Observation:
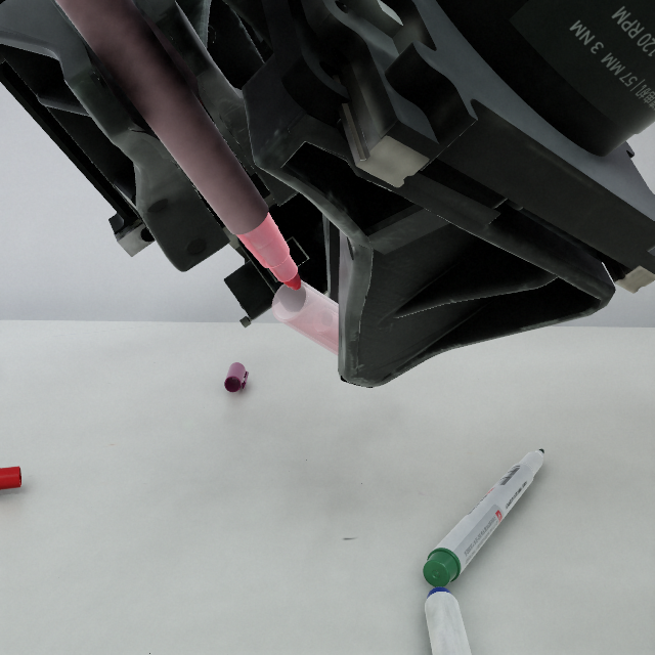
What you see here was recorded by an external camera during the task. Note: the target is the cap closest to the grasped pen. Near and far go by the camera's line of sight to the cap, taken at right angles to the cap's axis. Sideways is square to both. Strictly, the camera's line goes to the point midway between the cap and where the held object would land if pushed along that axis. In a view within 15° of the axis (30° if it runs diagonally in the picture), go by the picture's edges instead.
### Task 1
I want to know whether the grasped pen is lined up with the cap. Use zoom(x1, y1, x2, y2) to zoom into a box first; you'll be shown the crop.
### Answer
zoom(240, 200, 380, 340)
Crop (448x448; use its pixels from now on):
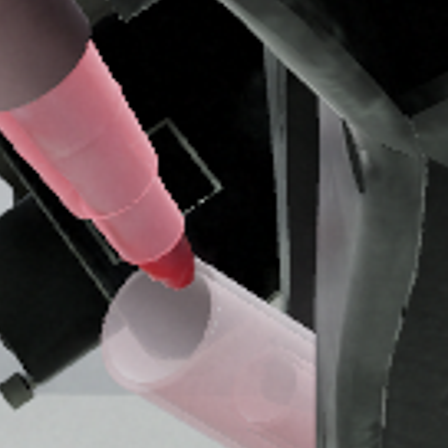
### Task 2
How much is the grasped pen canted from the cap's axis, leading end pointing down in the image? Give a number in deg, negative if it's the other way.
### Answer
17
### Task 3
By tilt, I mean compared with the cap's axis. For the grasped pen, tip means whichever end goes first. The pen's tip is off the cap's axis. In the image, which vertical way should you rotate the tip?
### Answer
Up
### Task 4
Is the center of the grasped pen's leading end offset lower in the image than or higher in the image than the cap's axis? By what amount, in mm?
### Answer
higher, 4.1 mm
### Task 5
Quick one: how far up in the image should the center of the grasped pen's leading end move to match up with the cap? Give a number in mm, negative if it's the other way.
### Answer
-4.1
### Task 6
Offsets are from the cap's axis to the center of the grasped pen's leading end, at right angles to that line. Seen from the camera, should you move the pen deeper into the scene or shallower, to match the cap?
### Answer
Deeper
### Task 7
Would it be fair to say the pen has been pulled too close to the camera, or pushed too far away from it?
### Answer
pulled
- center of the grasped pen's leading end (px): (187, 282)
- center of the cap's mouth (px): (158, 321)
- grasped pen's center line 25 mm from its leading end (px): (36, 71)
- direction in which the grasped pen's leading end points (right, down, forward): [0.44, 0.62, 0.66]
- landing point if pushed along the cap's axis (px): (192, 286)
